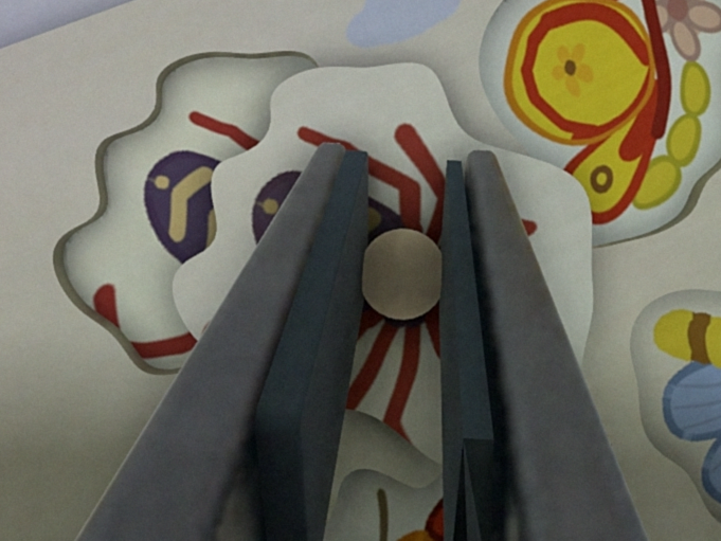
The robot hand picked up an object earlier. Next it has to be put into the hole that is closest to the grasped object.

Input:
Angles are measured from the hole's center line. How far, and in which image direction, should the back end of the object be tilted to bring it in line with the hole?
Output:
7.9° to the right

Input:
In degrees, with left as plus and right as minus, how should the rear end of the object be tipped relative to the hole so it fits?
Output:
-7.9°

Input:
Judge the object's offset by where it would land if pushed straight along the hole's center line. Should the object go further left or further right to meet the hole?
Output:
left

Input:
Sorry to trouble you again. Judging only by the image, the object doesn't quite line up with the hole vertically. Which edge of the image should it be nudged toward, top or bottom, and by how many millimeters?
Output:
Top, 4.6 mm
